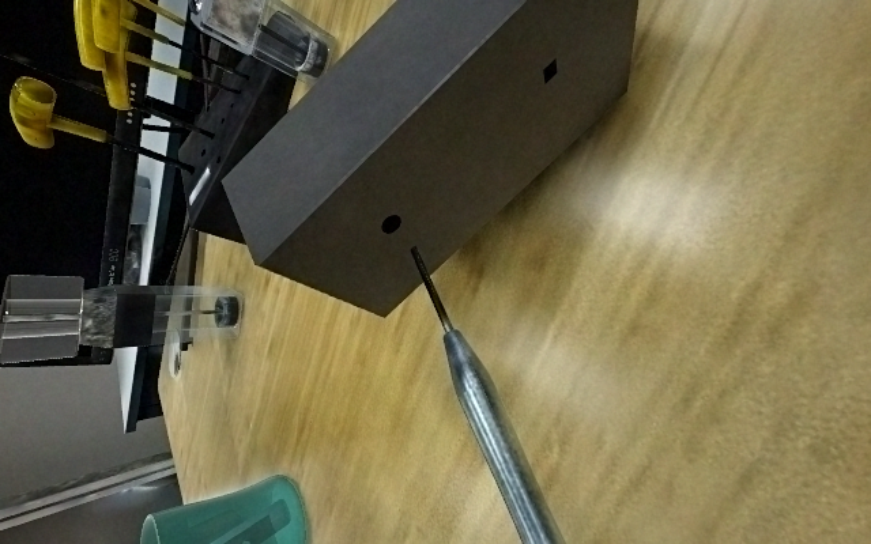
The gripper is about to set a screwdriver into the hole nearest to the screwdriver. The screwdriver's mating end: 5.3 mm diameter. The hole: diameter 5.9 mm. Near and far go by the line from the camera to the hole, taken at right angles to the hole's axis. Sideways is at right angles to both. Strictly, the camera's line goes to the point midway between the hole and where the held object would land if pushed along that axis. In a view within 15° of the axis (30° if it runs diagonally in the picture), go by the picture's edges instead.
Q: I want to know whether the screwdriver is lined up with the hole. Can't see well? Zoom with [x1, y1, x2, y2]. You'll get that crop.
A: [340, 160, 520, 340]
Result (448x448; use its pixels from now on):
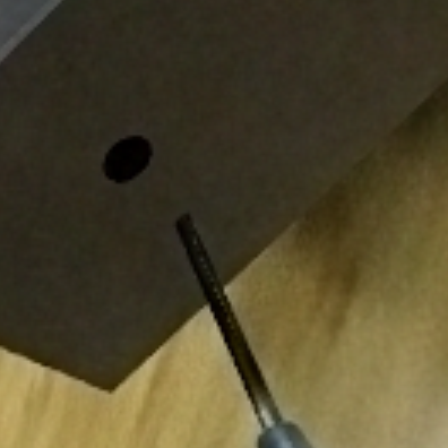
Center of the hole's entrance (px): (127, 159)
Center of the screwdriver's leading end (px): (181, 218)
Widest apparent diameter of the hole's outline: 55 px
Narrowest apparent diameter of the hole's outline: 38 px
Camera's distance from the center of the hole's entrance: 8.8 cm
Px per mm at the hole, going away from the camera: 6.5
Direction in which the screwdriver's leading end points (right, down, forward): [-0.36, -0.76, 0.55]
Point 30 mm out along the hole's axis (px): (290, 352)
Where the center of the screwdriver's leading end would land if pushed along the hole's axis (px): (127, 156)
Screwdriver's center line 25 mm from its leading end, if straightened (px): (334, 399)
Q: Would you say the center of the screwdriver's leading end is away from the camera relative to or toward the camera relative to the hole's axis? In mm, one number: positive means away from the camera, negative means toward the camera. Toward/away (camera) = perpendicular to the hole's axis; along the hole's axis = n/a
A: -0.4
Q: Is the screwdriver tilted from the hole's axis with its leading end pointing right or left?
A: Right
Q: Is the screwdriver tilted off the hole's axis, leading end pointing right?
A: Yes
